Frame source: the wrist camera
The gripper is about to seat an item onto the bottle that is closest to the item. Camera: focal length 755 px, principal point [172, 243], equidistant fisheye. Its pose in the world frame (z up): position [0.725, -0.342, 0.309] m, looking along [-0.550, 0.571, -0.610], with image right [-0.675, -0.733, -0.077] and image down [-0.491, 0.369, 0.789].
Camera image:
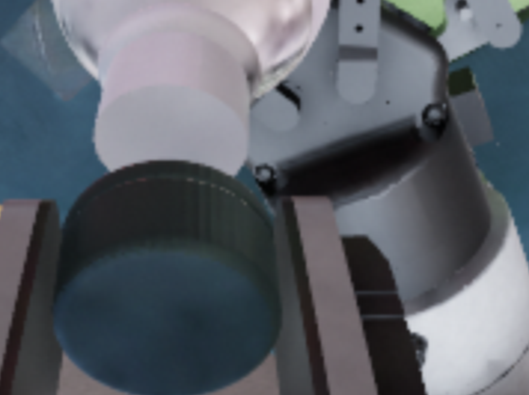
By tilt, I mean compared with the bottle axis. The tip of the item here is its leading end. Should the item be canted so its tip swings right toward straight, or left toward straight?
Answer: Right
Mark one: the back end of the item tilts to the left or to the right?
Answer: right
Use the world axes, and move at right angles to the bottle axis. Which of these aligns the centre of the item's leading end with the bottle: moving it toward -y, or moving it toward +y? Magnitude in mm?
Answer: 4 mm +y
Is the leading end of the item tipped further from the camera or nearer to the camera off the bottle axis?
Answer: Further
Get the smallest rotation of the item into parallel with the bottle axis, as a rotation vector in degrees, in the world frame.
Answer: [-11, -7, 0]
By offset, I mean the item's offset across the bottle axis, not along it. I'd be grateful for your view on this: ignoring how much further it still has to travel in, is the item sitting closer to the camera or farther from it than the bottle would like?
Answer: closer
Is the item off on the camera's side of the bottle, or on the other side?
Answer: the camera's side
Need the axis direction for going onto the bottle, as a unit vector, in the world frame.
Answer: [0.00, 0.00, -1.00]
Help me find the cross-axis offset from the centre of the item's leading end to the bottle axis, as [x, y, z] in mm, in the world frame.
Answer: [-1.6, 3.7, 0.0]
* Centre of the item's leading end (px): [168, 246]
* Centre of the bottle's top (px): [170, 144]
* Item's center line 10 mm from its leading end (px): [167, 292]
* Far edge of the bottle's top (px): [165, 195]
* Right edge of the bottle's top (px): [247, 153]
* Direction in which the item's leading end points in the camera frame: [0.01, -0.64, 0.77]
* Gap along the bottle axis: 25 mm
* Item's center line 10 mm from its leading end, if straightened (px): [162, 302]
